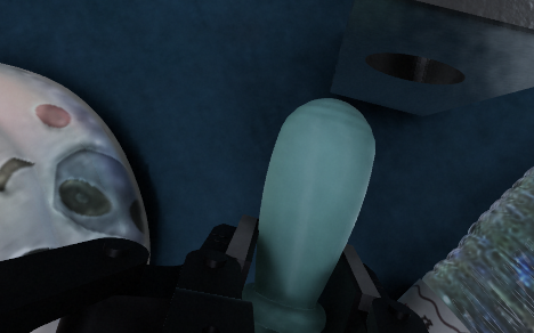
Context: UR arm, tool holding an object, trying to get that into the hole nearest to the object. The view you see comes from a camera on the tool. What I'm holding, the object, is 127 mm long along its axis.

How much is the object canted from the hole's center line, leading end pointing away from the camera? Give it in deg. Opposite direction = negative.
9
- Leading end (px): (338, 101)
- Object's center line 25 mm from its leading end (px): (319, 172)
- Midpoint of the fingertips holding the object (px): (288, 265)
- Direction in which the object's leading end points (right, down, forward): [0.26, -0.93, 0.24]
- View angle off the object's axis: 74 degrees
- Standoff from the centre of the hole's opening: 16.9 mm
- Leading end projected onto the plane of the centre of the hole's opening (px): (350, 54)
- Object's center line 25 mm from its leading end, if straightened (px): (320, 172)
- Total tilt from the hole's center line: 9 degrees
